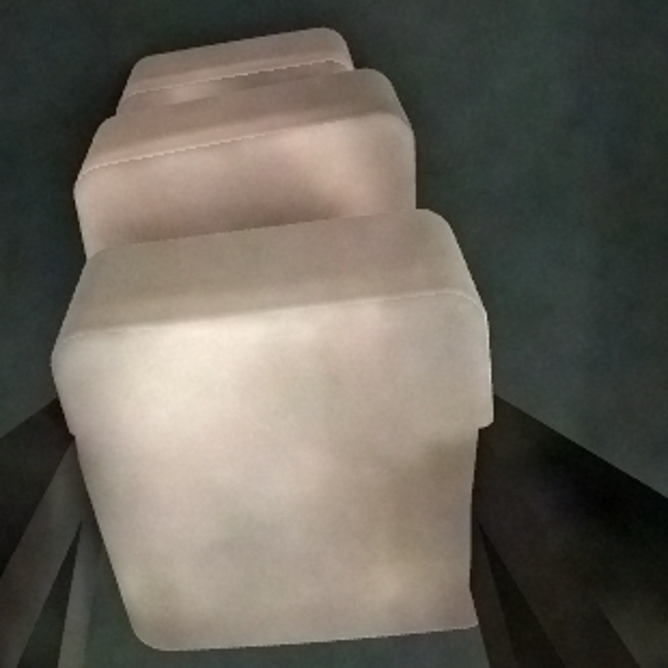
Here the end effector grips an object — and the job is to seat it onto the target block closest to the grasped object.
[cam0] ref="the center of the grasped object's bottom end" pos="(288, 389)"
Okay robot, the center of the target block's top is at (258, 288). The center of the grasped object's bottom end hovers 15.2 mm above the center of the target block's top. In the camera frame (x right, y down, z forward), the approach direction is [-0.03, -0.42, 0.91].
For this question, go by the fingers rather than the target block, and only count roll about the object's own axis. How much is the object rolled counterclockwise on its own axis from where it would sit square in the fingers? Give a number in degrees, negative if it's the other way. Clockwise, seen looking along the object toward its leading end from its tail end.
7
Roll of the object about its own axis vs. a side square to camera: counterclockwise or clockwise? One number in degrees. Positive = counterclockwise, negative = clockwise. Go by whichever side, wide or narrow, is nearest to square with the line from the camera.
6
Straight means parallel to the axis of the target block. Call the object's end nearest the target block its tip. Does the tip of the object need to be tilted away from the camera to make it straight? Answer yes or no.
no
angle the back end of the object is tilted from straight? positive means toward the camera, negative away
+2°
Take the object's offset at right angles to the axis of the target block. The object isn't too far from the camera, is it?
Yes, it is.
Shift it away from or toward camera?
Toward
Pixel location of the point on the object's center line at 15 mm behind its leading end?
(291, 464)
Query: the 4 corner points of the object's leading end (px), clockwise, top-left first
(77, 249), (449, 197), (473, 509), (151, 549)
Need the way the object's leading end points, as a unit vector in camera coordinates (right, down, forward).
[-0.01, -0.39, 0.92]
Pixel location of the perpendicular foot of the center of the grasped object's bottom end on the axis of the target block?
(259, 349)
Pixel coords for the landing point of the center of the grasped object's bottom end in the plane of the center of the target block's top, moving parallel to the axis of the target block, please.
(284, 326)
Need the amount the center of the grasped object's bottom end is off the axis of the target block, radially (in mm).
6 mm
